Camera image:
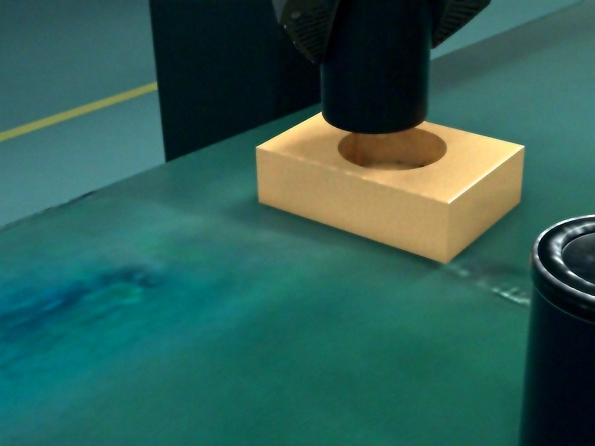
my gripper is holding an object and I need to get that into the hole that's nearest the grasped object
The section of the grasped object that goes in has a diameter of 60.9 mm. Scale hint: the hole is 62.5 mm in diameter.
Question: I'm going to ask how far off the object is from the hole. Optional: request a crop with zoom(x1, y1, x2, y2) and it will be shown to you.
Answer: zoom(270, 0, 500, 230)
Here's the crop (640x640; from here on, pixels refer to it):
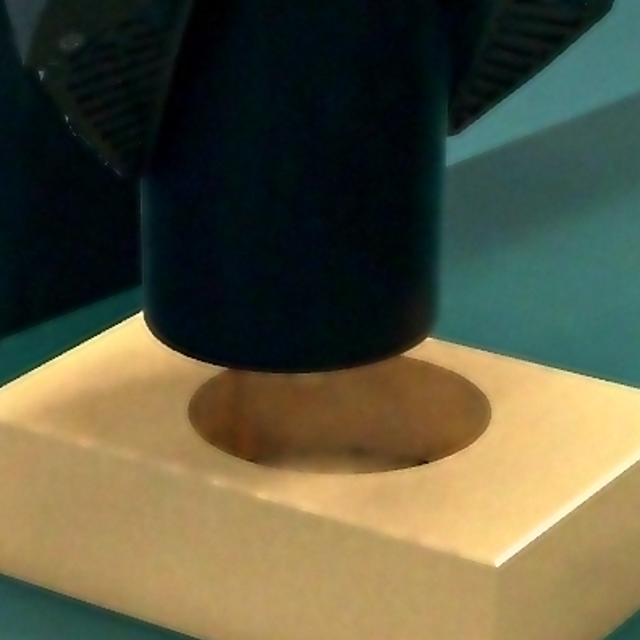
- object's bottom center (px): (291, 314)
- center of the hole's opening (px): (339, 409)
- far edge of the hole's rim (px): (338, 349)
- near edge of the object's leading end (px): (289, 374)
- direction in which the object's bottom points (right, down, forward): [0.03, 0.87, 0.48]

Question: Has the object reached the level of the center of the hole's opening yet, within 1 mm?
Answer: no
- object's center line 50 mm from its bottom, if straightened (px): (292, 77)
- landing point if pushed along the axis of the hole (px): (290, 399)
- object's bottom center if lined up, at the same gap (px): (340, 322)

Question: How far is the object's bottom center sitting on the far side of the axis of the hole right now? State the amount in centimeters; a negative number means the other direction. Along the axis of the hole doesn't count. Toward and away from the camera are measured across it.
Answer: 0.47
